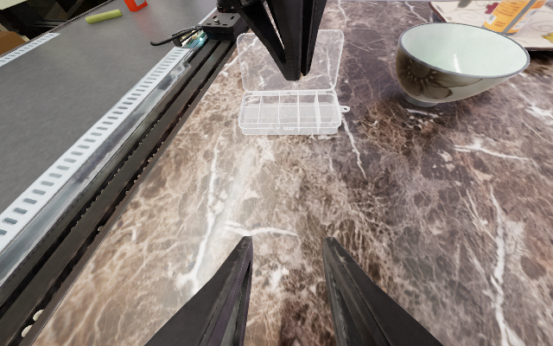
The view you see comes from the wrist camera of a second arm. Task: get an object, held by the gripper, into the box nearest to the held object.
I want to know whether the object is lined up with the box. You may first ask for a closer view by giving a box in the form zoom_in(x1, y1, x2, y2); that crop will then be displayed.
zoom_in(240, 50, 340, 150)
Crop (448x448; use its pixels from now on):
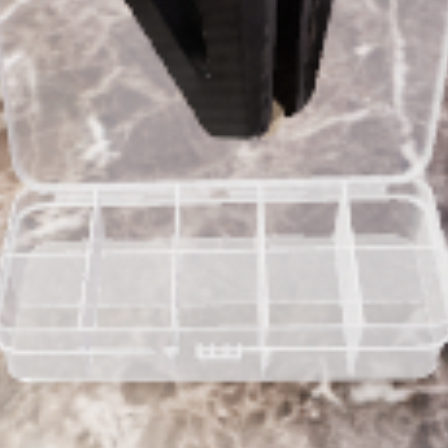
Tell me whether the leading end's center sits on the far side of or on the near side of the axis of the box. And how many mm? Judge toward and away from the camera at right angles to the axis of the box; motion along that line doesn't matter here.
Near side, 6.9 mm
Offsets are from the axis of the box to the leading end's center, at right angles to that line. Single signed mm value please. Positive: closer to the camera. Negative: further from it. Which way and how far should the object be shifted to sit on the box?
-6.9
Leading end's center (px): [254, 129]
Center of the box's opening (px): [219, 288]
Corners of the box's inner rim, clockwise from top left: [176, 252], [262, 250], [265, 326], [173, 328]
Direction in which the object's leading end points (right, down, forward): [0.05, 0.49, 0.87]
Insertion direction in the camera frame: [0.05, 0.50, 0.87]
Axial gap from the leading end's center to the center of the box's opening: 48.4 mm
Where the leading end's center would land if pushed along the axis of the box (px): [244, 305]
